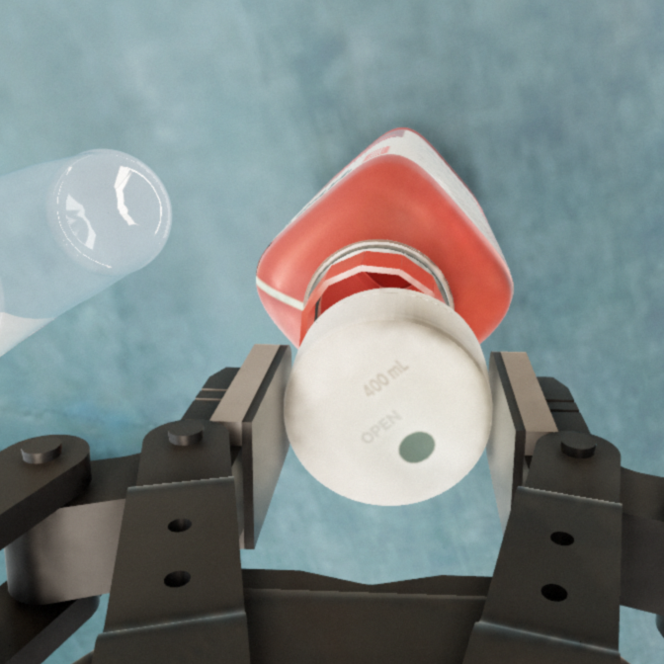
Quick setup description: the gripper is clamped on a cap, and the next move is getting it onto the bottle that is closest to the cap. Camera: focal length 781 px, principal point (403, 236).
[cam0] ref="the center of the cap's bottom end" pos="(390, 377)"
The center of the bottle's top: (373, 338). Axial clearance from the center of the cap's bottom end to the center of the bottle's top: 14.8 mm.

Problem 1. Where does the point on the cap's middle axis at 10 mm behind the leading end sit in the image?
(389, 399)

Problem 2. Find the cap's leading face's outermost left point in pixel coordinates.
(296, 364)

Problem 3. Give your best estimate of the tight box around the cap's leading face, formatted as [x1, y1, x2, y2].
[295, 287, 485, 461]

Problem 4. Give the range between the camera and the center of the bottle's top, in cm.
18.1 cm

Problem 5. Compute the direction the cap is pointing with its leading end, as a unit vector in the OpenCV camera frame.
[0.02, -0.27, 0.96]

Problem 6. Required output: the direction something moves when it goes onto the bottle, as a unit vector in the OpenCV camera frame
[0.02, -0.21, 0.98]

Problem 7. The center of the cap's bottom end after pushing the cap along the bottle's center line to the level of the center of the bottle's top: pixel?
(393, 352)

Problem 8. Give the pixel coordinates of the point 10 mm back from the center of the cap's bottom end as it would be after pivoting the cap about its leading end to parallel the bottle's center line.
(388, 396)

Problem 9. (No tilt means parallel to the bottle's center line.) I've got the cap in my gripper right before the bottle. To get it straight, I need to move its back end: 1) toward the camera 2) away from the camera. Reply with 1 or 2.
1

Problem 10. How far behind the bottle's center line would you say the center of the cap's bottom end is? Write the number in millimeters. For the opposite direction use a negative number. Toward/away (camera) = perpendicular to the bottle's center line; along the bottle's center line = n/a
2.8

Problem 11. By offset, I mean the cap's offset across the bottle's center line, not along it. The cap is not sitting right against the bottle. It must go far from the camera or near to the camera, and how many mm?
Near to the camera, by 2.8 mm.
